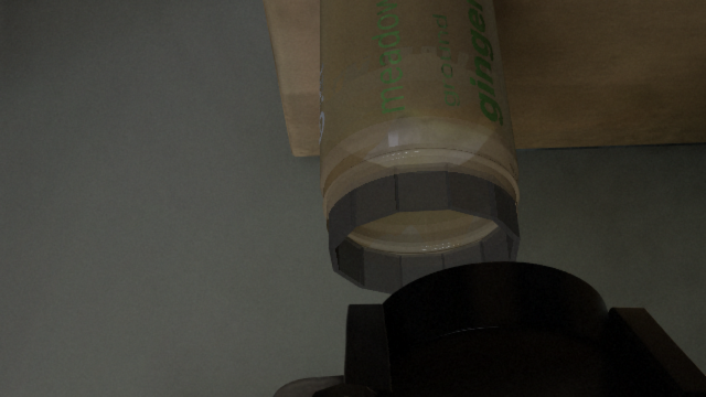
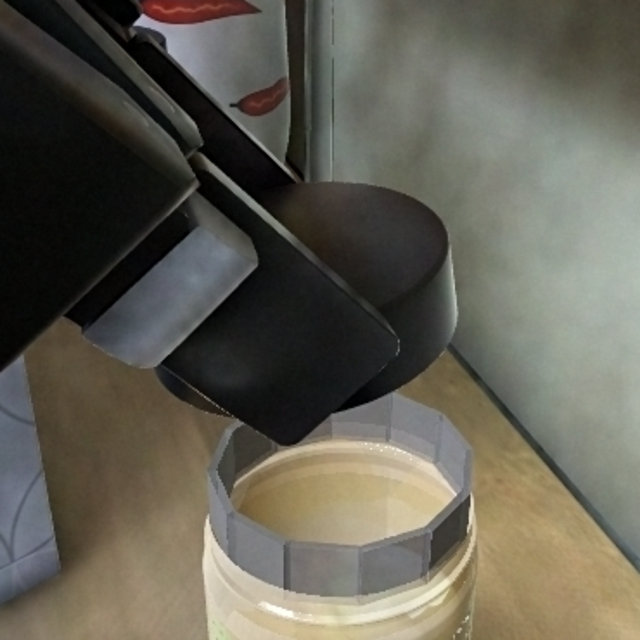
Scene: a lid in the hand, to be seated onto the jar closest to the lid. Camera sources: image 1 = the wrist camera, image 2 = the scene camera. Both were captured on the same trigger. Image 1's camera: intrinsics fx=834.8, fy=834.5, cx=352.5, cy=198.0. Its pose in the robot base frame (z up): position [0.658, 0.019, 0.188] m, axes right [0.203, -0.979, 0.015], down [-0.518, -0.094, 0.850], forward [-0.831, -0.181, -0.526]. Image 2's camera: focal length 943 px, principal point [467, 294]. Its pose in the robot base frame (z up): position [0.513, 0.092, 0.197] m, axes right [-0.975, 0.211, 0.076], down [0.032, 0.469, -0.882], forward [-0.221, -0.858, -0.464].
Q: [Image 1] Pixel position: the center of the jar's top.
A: [424, 255]
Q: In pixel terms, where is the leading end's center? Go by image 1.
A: [487, 330]
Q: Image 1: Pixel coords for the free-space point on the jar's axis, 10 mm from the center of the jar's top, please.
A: [426, 296]
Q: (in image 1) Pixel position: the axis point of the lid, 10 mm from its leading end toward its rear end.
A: [492, 373]
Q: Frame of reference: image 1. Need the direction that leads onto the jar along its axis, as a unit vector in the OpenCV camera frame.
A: [-0.02, -0.85, 0.53]
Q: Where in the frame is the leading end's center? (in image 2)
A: [306, 324]
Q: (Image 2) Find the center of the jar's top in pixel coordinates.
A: [344, 459]
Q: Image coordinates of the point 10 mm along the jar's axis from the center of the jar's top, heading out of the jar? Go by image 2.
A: [345, 408]
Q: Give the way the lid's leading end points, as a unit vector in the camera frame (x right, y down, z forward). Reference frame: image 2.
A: [0.06, 0.84, 0.53]
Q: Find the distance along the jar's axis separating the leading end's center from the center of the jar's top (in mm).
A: 19 mm
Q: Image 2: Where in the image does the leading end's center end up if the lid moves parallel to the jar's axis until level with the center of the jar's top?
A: [307, 421]
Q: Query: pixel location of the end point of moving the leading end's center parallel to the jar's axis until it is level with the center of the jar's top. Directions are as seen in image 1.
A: [478, 248]
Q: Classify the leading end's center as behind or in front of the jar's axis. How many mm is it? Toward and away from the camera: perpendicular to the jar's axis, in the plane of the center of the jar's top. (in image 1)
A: In front, 1 mm
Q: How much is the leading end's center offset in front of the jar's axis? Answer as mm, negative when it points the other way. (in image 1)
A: 1
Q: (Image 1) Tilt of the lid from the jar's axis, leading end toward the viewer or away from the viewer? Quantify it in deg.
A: Away, 9°
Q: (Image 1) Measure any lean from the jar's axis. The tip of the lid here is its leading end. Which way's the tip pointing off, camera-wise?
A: Away from the camera.
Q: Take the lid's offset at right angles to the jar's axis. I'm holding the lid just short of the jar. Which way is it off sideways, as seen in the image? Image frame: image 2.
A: Left.
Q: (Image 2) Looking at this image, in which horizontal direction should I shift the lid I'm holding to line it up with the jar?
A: To the right.
